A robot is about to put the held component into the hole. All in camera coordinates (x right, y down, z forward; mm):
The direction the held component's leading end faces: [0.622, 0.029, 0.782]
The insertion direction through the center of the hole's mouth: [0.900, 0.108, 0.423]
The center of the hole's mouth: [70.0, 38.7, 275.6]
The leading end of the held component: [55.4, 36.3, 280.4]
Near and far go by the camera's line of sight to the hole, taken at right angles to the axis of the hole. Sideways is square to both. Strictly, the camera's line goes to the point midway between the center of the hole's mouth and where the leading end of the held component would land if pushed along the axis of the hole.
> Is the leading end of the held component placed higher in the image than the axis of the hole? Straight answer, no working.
Yes
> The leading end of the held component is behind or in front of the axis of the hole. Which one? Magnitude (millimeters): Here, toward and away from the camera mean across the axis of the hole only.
Behind, 10.4 mm
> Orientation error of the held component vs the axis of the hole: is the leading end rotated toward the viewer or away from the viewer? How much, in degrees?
Away, 26.0°
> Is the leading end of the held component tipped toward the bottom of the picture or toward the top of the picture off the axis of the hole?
Up
